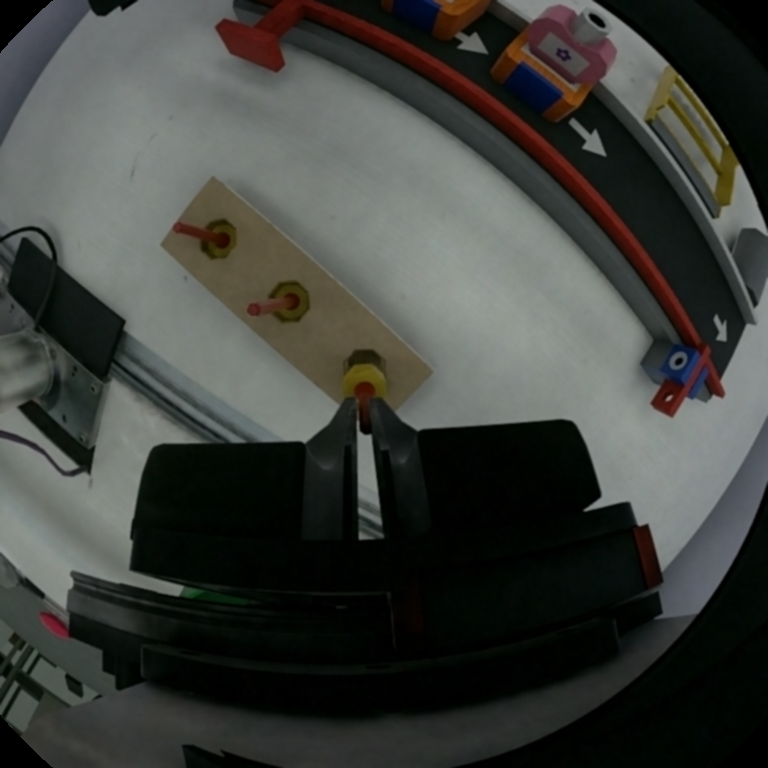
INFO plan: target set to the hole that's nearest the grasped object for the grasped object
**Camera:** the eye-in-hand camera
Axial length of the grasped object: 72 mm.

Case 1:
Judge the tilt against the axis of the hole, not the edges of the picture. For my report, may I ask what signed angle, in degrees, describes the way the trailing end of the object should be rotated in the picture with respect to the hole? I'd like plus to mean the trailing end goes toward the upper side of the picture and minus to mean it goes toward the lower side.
+4°
